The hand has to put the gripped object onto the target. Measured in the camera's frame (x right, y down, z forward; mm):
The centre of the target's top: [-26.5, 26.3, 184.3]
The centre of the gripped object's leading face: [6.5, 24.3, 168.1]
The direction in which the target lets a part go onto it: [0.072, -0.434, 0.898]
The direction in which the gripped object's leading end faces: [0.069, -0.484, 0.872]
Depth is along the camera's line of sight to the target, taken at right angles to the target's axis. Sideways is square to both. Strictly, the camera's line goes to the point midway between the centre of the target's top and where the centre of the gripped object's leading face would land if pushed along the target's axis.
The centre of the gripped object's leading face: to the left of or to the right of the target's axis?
right

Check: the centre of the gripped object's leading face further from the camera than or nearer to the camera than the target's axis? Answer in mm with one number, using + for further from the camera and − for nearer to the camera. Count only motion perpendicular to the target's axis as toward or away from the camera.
-15.6

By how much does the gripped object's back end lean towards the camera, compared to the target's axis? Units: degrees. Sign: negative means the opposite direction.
-3

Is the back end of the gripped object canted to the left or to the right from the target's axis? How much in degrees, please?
1 degree right
